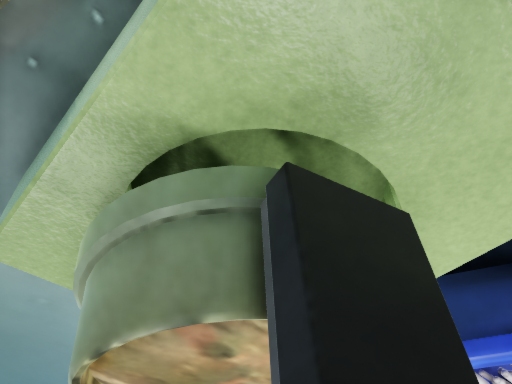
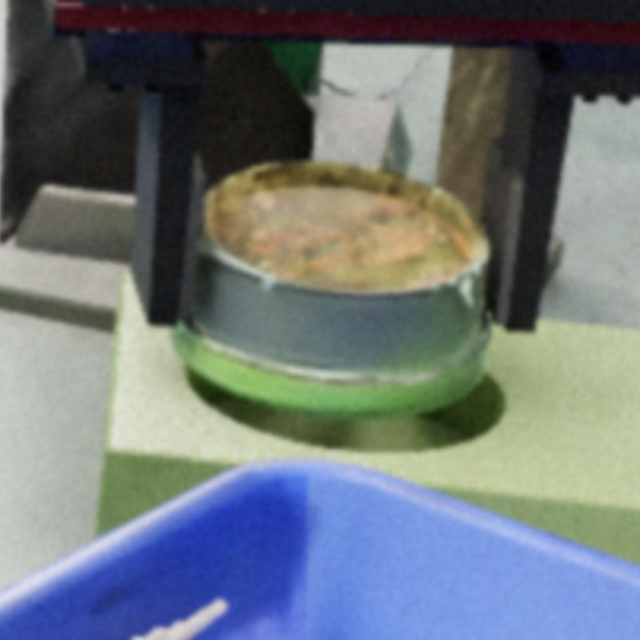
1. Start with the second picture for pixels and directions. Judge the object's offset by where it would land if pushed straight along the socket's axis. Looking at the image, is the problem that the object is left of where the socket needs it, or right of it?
It's left of it.
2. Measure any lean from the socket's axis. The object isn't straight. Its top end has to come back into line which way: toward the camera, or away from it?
away
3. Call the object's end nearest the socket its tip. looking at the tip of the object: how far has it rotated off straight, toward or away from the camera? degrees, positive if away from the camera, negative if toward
+5.1°
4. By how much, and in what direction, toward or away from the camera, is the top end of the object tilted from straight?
5.1° toward the camera
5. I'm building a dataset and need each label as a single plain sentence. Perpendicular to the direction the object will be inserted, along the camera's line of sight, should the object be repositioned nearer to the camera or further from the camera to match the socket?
It should be repositioned nearer to the camera.
